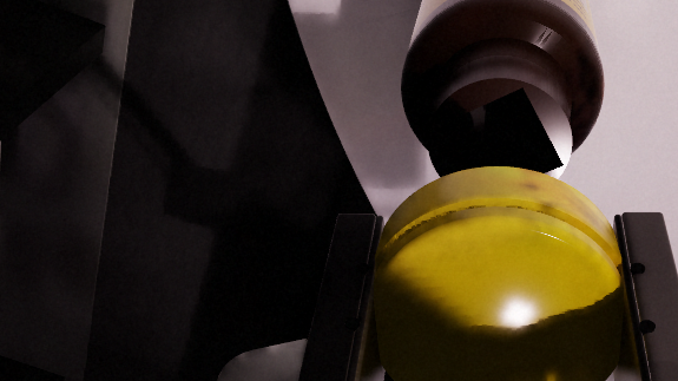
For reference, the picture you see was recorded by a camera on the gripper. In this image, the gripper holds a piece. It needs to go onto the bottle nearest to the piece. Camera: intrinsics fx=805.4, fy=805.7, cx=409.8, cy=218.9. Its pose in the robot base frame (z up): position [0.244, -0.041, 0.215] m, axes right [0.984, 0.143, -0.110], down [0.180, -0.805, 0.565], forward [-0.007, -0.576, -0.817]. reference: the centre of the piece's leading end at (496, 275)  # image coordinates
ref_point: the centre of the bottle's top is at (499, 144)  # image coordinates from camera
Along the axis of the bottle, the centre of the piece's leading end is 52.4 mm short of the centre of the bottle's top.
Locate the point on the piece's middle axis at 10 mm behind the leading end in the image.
(496, 313)

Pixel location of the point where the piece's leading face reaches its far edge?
(492, 367)

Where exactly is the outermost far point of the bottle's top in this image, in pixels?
(496, 205)

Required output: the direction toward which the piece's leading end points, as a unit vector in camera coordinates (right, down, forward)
[0.09, -0.53, 0.84]

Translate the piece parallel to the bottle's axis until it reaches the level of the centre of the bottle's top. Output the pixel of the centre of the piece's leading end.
(501, 123)

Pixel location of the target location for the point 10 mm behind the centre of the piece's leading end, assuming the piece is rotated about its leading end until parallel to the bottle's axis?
(494, 315)

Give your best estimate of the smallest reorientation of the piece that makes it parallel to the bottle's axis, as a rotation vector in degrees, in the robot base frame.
[3, -1, 0]

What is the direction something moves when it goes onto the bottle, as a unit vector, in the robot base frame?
[0.00, 0.00, -1.00]

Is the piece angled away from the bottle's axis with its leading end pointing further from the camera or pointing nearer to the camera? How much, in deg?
further, 2.4°

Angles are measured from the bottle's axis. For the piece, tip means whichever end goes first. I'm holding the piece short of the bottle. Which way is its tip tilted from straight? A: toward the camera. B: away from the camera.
B

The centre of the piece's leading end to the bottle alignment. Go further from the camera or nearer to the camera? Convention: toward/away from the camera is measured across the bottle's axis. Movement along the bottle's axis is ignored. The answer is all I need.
further

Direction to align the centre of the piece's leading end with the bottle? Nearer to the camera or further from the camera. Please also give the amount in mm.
further, 5.2 mm

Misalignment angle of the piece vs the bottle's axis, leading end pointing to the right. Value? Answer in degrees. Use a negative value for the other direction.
-1.0

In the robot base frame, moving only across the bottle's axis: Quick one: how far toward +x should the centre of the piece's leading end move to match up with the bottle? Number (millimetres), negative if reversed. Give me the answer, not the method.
0.5
